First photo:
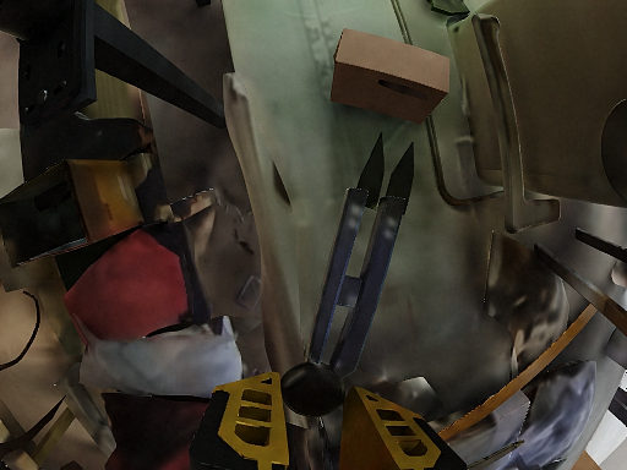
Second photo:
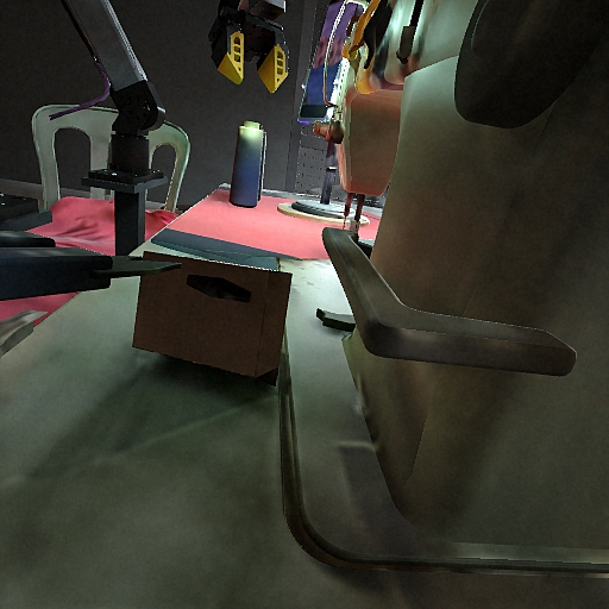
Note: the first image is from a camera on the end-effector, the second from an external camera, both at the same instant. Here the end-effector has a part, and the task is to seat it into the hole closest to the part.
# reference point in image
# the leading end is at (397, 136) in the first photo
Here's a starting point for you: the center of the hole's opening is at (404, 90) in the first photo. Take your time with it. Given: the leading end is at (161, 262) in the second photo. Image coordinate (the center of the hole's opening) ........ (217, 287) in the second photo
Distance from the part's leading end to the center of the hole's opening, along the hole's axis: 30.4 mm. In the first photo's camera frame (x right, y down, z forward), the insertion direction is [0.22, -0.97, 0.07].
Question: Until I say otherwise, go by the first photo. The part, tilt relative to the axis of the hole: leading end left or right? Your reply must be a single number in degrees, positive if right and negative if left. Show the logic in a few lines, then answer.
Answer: Leading end at (397, 136)
50 mm back along its center line: (369, 248)
If it were straight, that would be at (377, 250)
The difference has a component of 7.9 px left
At about 2.43 px/mm, that's 7.9 / 2.43 = 3.3 mm
Its tail end leans asin(3.3 / 50) = 4° that way, so its leading end points right
Answer: 4
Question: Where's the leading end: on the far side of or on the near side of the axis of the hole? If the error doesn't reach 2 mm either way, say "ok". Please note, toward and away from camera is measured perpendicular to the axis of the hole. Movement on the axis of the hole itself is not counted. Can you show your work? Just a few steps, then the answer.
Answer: The first photo: leading end at (397, 136), hole at (404, 90)
The second photo: leading end at (161, 262), hole at (217, 287)
Let g be the gap along the axis, d the offset away from the first photo's camera, and s the offset to the right in the first photo
s ≈ -0.3 mm
In the first photo it looks 20.8 mm out along the axis: 0.82 g + 0.57 d = 20.8
In the second photo it looks -7.2 mm across the axis (down is positive): 1.0 d - 0.09 s = -7.2
Solving: g = 30.4 mm, d = -7.2 mm
Answer: near side
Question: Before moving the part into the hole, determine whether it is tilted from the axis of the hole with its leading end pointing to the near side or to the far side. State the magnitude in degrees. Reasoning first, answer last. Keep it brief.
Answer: If it were straight, the part would be seen about 64° from end-on
It's seen about 70° from end-on
Its tail end leans 70 - 64 = 6° to the far side, so its leading end points to the near side
Answer: 6 degrees to the near side
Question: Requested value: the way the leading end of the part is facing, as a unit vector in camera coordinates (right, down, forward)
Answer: [0.26, -0.97, -0.05]
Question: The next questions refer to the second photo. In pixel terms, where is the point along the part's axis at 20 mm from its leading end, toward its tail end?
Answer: (105, 264)
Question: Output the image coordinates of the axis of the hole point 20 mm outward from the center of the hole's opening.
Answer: (185, 286)
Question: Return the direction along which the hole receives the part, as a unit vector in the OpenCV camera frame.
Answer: [0.31, -0.03, 0.95]
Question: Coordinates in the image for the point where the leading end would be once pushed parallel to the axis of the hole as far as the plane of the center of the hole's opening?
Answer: (215, 268)
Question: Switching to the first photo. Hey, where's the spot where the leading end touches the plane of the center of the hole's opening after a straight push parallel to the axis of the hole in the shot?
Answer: (404, 81)
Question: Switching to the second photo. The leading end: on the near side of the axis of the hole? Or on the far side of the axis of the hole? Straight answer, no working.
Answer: far side
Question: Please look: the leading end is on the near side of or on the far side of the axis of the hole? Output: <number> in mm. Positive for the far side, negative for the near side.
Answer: 1.4
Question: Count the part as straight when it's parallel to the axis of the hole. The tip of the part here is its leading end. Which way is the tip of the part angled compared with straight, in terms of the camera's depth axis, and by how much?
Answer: Toward the camera, 3°
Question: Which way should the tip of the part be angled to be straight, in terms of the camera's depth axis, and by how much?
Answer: Away from the camera, 3°
